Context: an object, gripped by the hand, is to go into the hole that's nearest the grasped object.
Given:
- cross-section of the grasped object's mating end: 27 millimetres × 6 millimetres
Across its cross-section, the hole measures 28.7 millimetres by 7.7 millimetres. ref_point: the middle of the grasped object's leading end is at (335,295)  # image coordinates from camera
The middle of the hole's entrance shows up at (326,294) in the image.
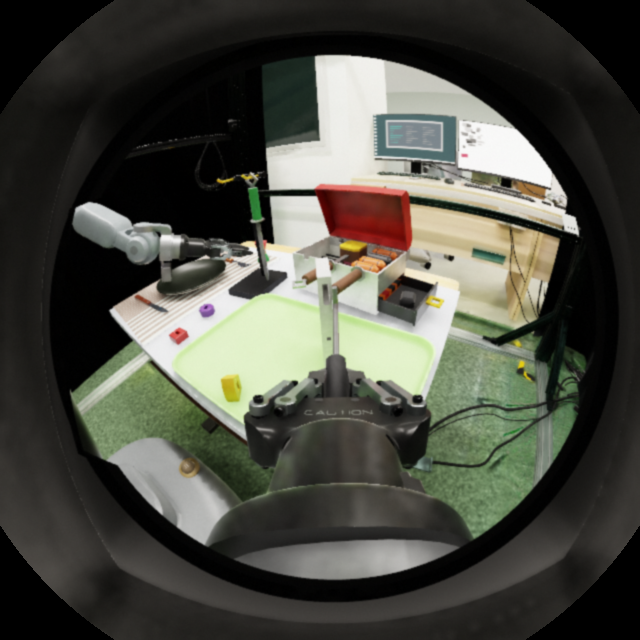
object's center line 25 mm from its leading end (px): (335,308)
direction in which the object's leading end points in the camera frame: [0.04, -0.64, 0.77]
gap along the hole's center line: 3 mm
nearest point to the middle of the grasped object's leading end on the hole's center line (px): (326,296)
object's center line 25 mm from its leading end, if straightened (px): (337,307)
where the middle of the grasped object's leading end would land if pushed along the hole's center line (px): (334,294)
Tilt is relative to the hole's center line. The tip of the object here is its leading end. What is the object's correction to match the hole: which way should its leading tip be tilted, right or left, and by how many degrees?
Left, 5 degrees
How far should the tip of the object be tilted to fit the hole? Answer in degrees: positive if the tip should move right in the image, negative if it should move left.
-5°
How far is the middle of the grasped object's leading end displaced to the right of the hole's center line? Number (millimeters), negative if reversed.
10
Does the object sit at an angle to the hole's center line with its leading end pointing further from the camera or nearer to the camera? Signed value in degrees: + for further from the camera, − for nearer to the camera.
-4
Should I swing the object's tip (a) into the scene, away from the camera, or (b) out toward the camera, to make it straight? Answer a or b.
a
